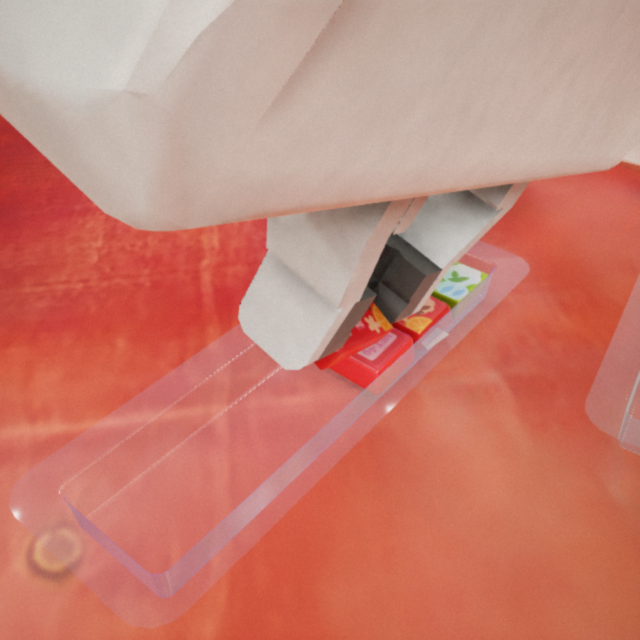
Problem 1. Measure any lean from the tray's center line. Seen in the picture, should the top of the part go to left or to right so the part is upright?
left
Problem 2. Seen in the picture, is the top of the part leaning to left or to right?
right
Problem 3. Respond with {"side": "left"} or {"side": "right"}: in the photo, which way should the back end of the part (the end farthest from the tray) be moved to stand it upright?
{"side": "left"}
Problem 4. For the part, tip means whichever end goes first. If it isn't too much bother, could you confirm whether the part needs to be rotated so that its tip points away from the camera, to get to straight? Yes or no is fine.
No
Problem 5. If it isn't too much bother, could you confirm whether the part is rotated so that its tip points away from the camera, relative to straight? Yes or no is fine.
Yes
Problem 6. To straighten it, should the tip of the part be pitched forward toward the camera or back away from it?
The tip should be pitched forward toward the camera.
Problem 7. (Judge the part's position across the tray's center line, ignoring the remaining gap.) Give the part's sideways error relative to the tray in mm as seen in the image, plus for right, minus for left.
+1.8 mm
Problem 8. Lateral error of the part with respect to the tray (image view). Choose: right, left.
Right
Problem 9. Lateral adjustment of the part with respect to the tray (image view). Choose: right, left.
Left
